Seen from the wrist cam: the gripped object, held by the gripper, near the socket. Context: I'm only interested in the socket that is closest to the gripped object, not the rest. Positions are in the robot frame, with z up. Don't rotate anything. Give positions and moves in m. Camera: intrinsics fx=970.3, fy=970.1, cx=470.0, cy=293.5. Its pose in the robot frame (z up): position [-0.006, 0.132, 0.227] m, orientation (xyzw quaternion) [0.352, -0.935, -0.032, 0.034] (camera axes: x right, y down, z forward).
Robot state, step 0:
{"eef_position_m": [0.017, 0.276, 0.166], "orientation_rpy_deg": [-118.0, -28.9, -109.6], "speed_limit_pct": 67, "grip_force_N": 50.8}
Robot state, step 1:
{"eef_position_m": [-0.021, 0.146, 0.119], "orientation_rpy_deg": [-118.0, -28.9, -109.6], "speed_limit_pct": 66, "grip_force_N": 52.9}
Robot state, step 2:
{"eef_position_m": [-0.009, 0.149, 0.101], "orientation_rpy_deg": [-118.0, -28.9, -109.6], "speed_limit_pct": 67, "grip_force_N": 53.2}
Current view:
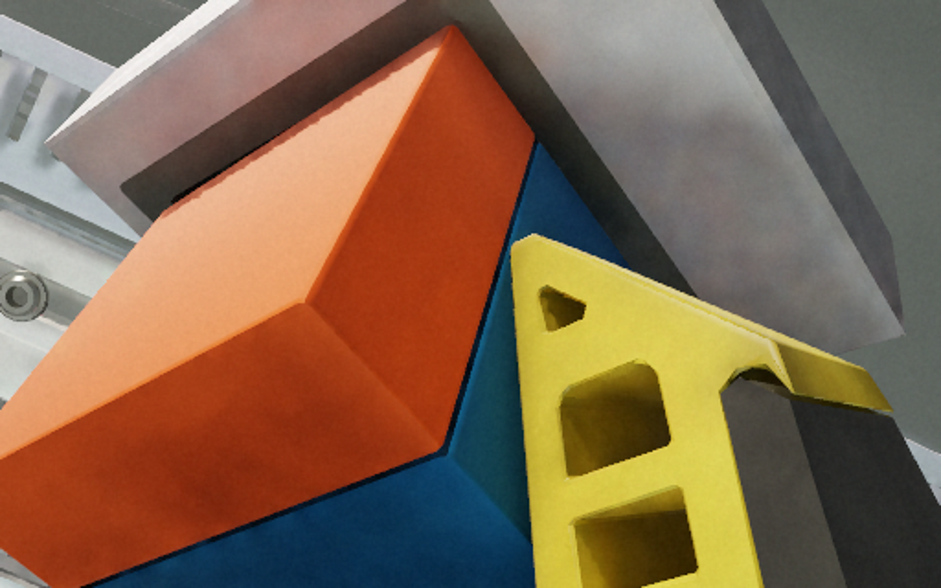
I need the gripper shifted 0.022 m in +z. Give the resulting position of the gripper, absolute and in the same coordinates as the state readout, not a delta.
[-0.009, 0.149, 0.123]

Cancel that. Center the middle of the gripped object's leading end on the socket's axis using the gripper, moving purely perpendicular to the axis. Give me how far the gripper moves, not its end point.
[-0.001, 0.002, -0.002]
